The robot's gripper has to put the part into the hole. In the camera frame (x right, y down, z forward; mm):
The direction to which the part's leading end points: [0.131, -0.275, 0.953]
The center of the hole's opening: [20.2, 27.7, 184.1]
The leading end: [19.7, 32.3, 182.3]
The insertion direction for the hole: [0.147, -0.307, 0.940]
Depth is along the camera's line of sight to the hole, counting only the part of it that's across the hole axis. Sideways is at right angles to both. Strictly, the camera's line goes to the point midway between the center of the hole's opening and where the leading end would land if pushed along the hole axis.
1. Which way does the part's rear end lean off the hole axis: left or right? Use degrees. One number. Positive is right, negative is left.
+1
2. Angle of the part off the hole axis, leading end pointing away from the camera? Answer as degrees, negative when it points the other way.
+2
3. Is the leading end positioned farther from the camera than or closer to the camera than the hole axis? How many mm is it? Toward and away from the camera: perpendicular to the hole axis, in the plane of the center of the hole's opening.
Farther, 3.8 mm
